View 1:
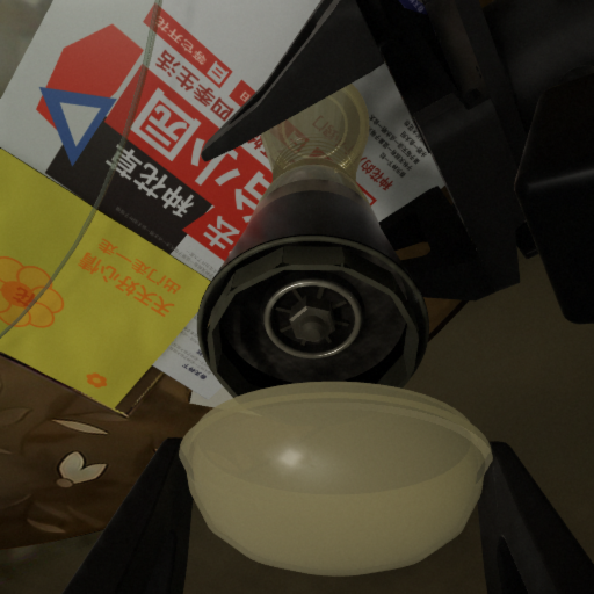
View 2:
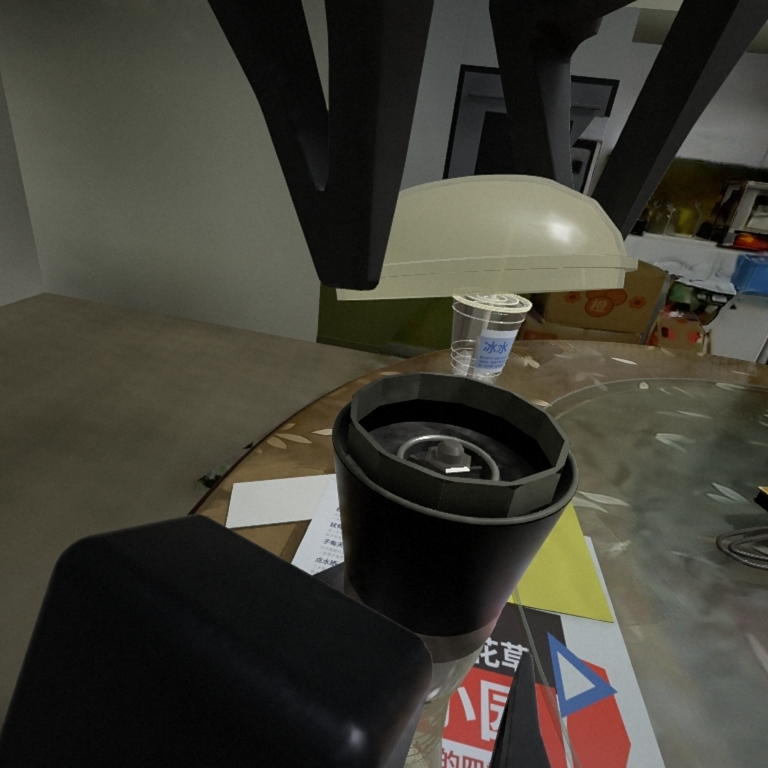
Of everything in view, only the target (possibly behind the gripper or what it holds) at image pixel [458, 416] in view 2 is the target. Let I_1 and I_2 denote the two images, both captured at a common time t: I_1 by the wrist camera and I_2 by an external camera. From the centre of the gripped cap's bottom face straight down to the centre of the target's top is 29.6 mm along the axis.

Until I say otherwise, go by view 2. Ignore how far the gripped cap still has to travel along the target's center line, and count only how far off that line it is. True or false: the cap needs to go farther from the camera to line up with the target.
True
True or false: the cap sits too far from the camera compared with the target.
False
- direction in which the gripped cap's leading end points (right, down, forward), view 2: [0.04, 0.98, 0.18]
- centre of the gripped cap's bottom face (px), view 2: (471, 294)
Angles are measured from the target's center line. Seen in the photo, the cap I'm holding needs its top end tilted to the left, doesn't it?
No
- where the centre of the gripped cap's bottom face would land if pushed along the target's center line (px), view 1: (329, 352)
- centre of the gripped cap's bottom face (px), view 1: (332, 450)
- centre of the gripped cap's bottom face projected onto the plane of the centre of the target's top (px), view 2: (445, 421)
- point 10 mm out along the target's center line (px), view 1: (311, 382)
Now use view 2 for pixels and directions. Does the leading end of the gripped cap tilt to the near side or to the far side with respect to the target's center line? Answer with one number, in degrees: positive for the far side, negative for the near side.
-13
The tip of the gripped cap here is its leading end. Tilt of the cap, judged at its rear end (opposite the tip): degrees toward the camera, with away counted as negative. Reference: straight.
-13°
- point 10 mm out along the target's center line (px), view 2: (466, 378)
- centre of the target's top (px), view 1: (311, 354)
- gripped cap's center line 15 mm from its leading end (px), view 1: (333, 532)
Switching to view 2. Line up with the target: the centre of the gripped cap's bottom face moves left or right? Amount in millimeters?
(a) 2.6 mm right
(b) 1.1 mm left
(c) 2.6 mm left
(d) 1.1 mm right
a
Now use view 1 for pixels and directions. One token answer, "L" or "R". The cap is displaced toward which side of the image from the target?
R
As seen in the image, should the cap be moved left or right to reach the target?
Left
